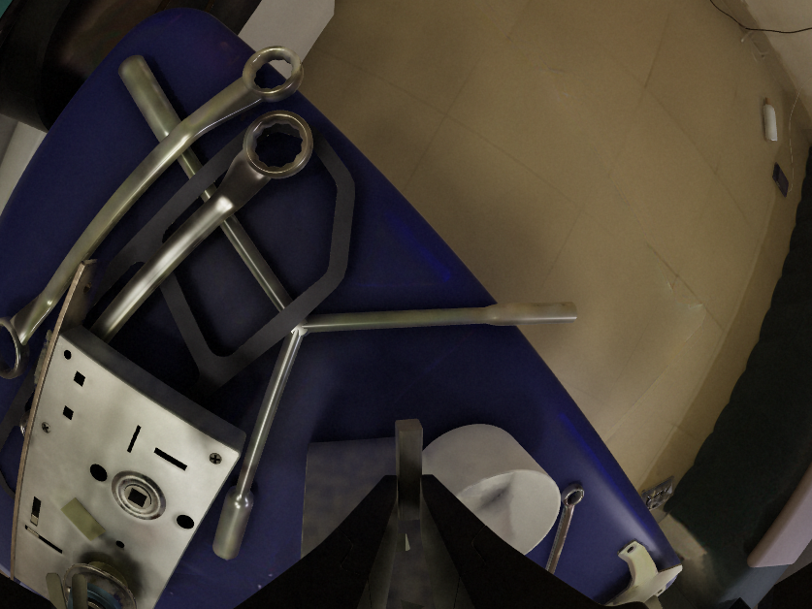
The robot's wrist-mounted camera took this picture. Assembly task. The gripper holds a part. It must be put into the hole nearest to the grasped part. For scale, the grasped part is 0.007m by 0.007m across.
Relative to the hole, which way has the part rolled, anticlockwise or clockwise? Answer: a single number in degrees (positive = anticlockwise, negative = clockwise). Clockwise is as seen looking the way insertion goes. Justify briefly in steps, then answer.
Across its leading end, its midline runs from [397, 515] to [419, 513]
Matched to the hole, that would run from [397, 515] to [419, 513]
So it's rolled about 0°
Answer: 0
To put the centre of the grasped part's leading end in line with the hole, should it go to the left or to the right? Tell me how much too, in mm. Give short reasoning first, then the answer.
Leading end at [408, 514], hole at [395, 542]
Gap along the axis ≈ 13.8 mm
Pushed straight in, it lands at [408, 542]
Its miss has a component of 12.5 px to the right
Scale that way ≈ 2.94 px/mm
Offset = 12.5 / 2.94 = 4.3 mm
Answer: 4.3 mm left
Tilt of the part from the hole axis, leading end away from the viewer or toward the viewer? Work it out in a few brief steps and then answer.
Leading end at [408, 514]
30 mm back along its center line: [408, 433]
If it were straight, that would be at [409, 437]
The difference has a component of 4.1 px away from the viewer
At about 1.84 px/mm, that's 4.1 / 1.84 = 2.2 mm
Its tail end leans asin(2.2 / 30) = 4° that way, so its leading end points toward the viewer
Answer: Toward
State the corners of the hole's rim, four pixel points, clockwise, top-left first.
[381, 535], [406, 532], [410, 550], [384, 553]
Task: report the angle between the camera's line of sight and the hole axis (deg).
43
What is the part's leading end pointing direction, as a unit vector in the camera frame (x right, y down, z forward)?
[0.02, 0.97, 0.23]
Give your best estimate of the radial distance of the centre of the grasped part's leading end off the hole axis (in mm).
4.3
